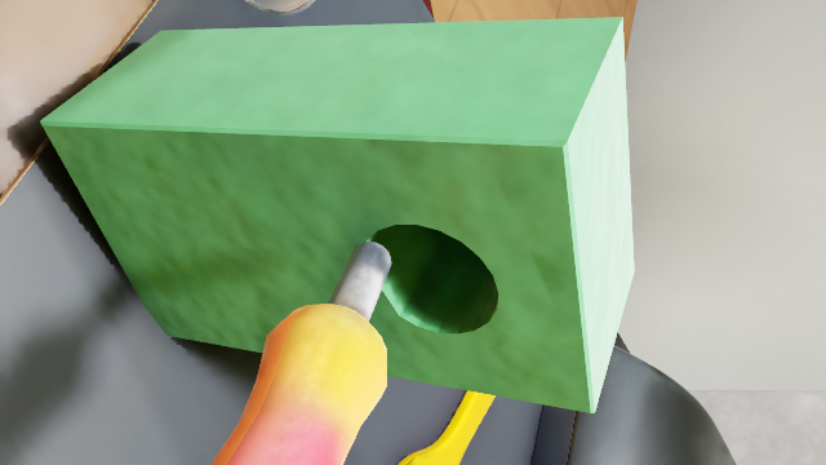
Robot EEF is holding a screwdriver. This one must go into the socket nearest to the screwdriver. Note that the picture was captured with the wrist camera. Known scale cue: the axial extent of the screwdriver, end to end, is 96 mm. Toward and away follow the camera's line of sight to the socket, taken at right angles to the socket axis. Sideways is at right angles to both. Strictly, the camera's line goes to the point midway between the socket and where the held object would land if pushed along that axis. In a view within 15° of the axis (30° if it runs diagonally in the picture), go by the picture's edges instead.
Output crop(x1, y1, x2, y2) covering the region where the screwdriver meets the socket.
crop(120, 25, 560, 465)
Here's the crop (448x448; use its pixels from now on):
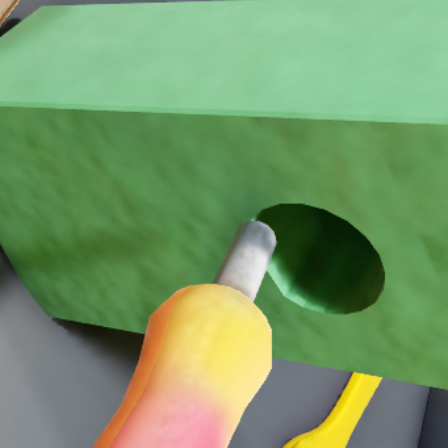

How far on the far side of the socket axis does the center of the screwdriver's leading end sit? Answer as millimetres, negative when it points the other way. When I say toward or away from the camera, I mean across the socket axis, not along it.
-2.3

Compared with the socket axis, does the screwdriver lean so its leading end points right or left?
left

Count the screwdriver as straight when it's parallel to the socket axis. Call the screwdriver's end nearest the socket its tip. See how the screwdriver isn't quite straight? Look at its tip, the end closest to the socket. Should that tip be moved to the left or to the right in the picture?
Right

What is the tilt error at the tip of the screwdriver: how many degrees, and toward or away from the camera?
7° away from the camera

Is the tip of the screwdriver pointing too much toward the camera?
No
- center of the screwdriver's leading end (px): (257, 235)
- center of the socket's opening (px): (313, 261)
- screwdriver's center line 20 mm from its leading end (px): (214, 332)
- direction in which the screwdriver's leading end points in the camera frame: [0.23, -0.60, 0.76]
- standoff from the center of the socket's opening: 3.1 mm
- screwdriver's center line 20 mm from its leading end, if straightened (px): (194, 334)
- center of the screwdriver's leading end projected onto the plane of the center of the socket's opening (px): (266, 221)
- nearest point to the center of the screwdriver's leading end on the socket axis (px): (305, 275)
